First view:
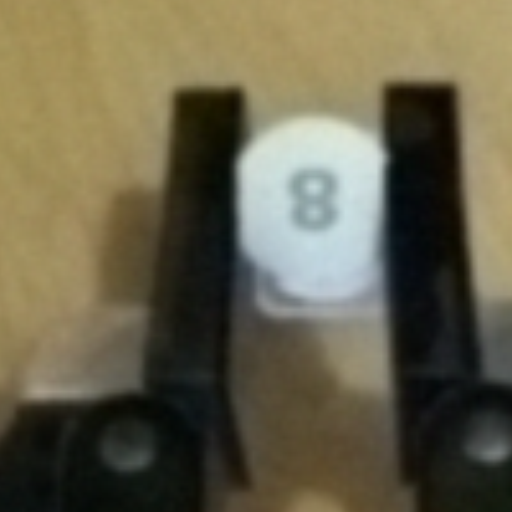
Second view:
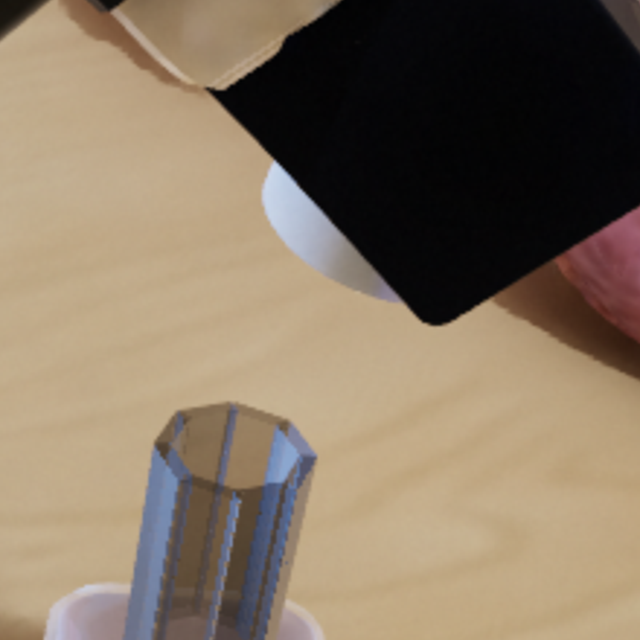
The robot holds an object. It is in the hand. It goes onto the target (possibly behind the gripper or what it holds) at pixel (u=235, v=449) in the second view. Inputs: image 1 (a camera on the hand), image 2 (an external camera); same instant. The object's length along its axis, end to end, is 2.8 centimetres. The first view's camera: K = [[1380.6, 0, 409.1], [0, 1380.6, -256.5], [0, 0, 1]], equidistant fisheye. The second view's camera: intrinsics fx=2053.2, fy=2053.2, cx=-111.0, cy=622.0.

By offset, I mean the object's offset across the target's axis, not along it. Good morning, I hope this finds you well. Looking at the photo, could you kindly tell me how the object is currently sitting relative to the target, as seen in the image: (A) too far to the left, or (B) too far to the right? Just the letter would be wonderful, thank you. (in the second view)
B

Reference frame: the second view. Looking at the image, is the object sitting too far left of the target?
No

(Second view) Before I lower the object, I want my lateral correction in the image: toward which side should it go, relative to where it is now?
The left.

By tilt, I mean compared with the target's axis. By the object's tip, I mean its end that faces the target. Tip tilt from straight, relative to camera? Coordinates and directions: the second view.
2° away from the camera.

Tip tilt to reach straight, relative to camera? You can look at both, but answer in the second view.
2° toward the camera.

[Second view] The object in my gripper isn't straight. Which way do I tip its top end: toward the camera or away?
Away from the camera.

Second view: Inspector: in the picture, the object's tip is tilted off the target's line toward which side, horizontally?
Left

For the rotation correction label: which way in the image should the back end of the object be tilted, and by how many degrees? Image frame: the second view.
Left, 13°

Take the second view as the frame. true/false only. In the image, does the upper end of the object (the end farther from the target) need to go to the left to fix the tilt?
true

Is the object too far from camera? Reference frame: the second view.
No

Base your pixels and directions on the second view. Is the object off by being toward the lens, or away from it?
Toward the lens, 2.5 mm.
